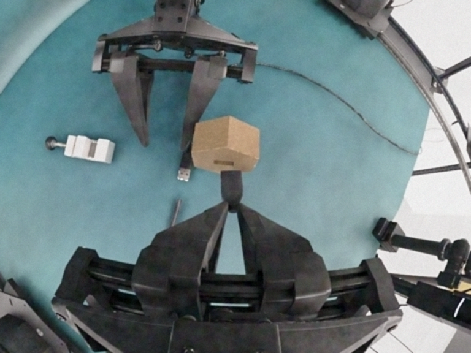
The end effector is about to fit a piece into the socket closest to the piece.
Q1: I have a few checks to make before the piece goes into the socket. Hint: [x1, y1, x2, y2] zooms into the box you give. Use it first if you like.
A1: [180, 120, 280, 220]
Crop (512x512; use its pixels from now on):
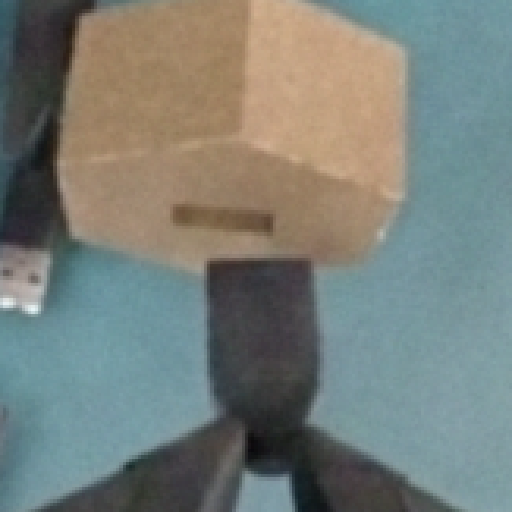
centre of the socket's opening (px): (224, 220)
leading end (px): (258, 270)
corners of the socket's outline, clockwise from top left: (170, 203), (282, 214), (275, 235), (169, 225)
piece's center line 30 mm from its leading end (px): (268, 440)
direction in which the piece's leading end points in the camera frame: [-0.06, -0.85, 0.53]
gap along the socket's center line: 10.6 mm
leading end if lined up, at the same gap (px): (219, 278)
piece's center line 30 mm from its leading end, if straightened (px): (245, 453)
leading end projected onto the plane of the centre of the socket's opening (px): (262, 210)

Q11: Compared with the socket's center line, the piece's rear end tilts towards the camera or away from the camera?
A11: towards

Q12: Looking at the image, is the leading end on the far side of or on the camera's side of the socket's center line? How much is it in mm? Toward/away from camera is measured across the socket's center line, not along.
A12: camera's side, 5.6 mm

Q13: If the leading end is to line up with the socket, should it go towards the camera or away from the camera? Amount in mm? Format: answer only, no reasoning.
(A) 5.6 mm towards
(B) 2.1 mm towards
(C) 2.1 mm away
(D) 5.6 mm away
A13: D

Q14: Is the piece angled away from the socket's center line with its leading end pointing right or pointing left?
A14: left

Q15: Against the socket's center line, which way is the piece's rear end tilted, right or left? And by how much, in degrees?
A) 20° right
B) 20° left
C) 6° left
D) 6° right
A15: D
